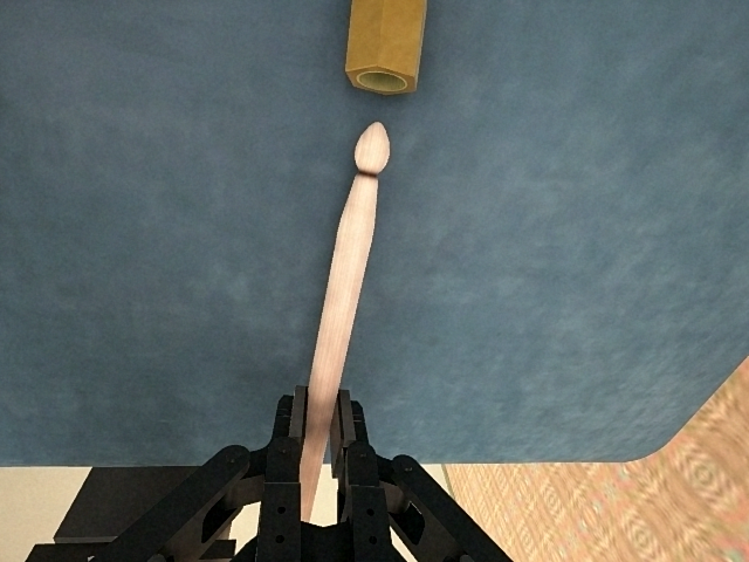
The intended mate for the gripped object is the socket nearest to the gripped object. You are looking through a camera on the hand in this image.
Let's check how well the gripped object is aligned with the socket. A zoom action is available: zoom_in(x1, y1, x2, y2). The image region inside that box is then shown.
zoom_in(280, 0, 540, 260)
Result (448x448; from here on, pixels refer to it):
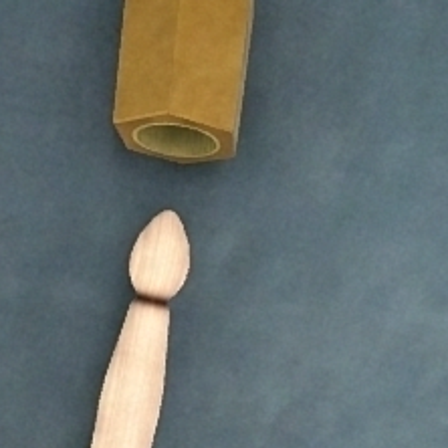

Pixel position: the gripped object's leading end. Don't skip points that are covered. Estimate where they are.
(170, 210)

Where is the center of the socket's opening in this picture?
(176, 141)

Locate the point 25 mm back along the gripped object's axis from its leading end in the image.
(148, 322)

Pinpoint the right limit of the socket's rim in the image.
(216, 146)

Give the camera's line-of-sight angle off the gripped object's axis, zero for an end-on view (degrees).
86

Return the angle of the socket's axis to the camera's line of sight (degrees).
71

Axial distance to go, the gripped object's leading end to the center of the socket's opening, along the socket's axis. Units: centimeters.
1.69 cm

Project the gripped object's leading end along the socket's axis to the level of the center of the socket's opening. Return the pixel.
(180, 129)

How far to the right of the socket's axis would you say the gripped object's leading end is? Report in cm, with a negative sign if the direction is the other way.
0.05

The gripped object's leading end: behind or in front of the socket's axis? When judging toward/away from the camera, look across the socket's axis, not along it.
in front

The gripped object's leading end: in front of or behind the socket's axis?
in front

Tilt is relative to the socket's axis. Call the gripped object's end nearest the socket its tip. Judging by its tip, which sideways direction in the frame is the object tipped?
Right

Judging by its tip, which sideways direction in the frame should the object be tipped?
Left

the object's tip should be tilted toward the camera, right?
no

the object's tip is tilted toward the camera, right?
yes

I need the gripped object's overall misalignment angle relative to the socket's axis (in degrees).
11
